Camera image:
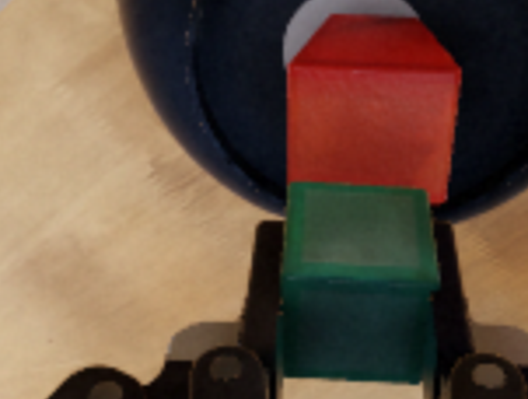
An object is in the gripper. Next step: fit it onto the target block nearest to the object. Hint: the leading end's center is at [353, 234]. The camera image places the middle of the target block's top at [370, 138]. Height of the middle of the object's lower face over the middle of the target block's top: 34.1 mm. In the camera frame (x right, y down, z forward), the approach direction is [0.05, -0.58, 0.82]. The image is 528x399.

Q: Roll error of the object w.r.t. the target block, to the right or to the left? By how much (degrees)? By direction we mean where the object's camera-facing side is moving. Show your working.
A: Across its leading end, its midline runs from [286, 230] to [420, 238]
Matched to the target block, that would run from [286, 232] to [420, 236]
So it's rolled about 2° to the right
Answer: 2° right

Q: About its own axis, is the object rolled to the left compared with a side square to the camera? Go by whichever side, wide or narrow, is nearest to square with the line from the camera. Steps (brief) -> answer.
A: Across its leading end, its midline runs from [286, 230] to [420, 238]
Square to the camera, that would run from [286, 235] to [421, 233]
So it's rolled about 5° to the right
Answer: no

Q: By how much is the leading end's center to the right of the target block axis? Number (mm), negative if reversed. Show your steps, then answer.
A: Leading end at [353, 234], target block at [370, 138]
Gap along the axis ≈ 34.1 mm
Pushed straight on, it lands at [355, 148]
Its miss has a component of 15.3 px to the left
Scale that way ≈ 4.14 px/mm
Offset = 15.3 / 4.14 = 3.7 mm
Answer: -3.7

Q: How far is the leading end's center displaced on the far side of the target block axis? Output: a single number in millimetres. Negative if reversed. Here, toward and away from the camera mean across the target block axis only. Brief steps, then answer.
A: Leading end at [353, 234], target block at [370, 138]
Gap along the axis ≈ 34.1 mm
Pushed straight on, it lands at [355, 148]
Its miss has a component of 9.7 px further from the camera
Scale that way ≈ 3.52 px/mm
Offset = 9.7 / 3.52 = 2.8 mm
Answer: +2.8

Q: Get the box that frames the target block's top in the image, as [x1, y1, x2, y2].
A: [287, 64, 462, 206]

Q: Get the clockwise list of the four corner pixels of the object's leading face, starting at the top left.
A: [288, 177], [428, 185], [412, 286], [284, 279]

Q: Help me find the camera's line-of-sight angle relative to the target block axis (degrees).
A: 32

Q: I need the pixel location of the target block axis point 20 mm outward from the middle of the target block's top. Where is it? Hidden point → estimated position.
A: [370, 186]

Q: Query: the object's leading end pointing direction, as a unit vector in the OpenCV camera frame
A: [0.02, -0.59, 0.81]

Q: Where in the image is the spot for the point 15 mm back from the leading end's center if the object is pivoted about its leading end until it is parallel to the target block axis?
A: [352, 280]
